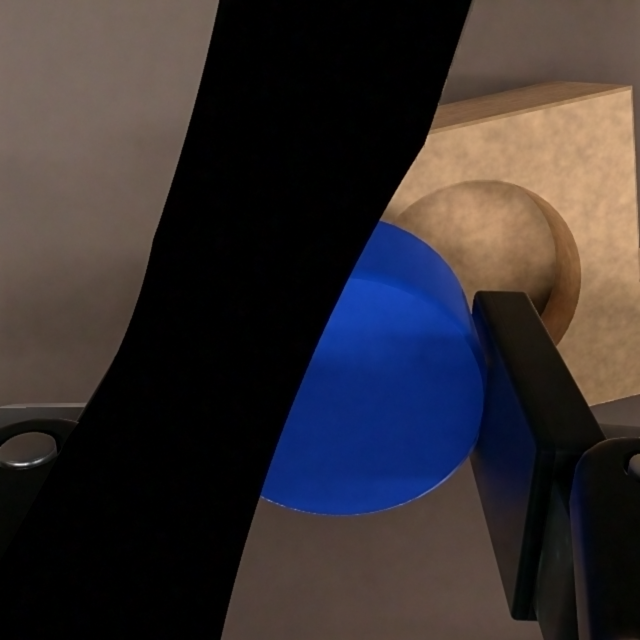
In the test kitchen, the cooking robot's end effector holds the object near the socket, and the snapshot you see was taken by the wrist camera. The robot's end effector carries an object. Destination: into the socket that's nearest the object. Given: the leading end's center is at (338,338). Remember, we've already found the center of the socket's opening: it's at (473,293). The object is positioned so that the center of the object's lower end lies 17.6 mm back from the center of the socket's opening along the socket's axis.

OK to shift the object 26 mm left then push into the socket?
Not yet. That move goes the wrong way. Swing the object's rear end 9° right and 10° toward the top of the picture, pivoting on its leading end. Shift the object 26 mm right. Then guide it straight in.
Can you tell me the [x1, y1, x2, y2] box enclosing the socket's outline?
[361, 179, 580, 395]
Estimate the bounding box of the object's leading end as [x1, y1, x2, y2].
[208, 215, 471, 441]
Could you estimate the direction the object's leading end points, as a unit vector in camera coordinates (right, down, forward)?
[0.03, -0.49, 0.87]
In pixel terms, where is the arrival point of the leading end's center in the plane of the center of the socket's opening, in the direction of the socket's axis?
(323,301)
